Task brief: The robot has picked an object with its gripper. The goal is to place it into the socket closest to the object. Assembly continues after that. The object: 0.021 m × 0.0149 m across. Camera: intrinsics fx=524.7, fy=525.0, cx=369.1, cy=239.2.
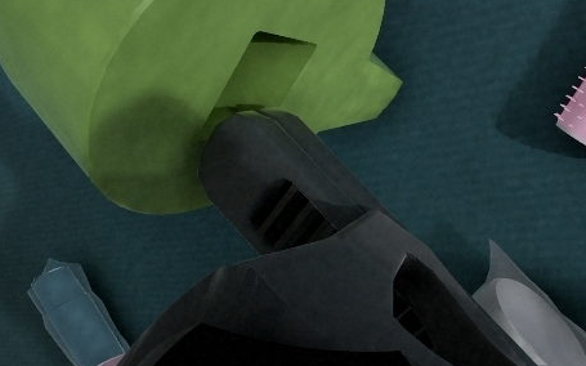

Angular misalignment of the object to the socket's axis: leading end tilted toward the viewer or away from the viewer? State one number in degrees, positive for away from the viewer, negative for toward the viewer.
-6.1
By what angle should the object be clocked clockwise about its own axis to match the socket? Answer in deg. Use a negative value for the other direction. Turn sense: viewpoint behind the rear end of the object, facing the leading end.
2.7
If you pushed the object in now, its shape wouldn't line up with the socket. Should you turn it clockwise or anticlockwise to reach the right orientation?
Turn it clockwise.
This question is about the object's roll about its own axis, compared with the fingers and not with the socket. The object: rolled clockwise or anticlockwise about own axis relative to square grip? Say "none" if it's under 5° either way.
anticlockwise
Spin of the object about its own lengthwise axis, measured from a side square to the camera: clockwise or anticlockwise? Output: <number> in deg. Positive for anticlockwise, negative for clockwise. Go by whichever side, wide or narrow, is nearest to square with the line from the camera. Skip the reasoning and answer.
34.0
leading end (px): [231, 133]
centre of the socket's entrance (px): [258, 91]
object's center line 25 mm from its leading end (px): [313, 220]
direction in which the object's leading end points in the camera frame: [-0.69, -0.72, 0.10]
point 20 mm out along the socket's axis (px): [320, 157]
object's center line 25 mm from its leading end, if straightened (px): [309, 219]
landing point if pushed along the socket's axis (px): [221, 122]
